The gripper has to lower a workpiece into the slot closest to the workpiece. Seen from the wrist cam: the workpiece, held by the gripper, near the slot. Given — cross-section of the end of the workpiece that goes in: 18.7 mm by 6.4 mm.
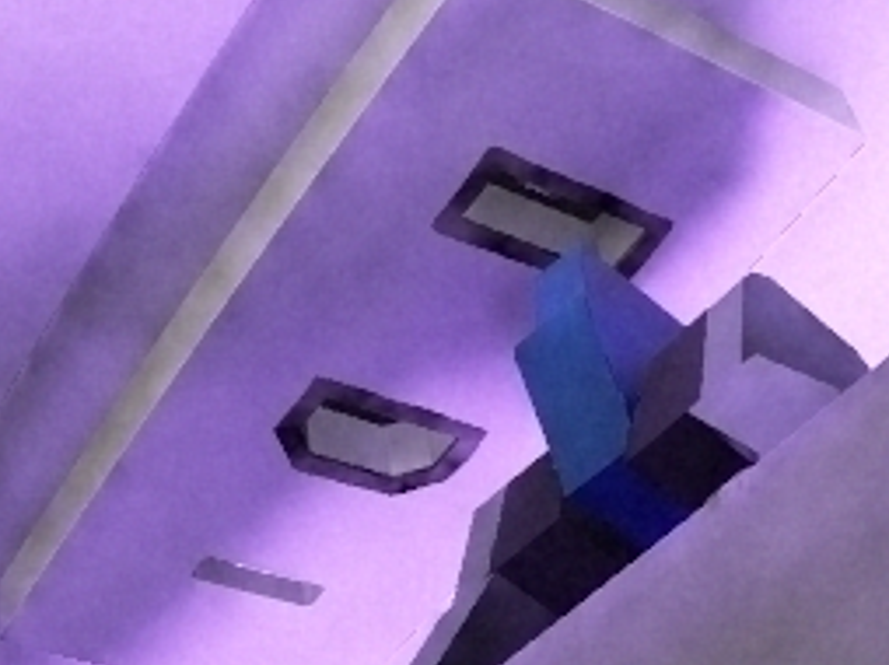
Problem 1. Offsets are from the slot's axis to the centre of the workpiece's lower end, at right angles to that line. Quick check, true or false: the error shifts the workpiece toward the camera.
False
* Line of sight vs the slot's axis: 44°
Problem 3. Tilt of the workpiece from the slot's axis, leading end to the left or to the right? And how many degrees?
Right, 8°
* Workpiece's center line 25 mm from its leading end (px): (640, 483)
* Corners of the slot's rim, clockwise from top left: (499, 169), (650, 231), (609, 277), (458, 220)
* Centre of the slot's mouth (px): (556, 225)
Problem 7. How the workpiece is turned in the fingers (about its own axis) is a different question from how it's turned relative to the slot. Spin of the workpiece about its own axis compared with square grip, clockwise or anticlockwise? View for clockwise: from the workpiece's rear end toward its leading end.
Clockwise
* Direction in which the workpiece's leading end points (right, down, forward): [-0.13, -0.48, 0.87]
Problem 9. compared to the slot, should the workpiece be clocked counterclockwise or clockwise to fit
counterclockwise
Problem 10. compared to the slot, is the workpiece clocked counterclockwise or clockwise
clockwise
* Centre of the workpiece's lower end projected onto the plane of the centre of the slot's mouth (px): (596, 230)
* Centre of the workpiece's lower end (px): (623, 313)
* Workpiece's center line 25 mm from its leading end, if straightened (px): (688, 506)
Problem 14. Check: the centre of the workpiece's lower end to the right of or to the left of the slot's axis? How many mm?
Right, 3.9 mm
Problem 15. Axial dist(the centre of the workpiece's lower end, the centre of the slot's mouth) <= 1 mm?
No
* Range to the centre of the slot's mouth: 17.7 cm
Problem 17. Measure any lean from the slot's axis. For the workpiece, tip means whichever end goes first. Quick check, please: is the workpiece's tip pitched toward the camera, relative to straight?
No
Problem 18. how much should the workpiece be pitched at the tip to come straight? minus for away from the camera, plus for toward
+11°
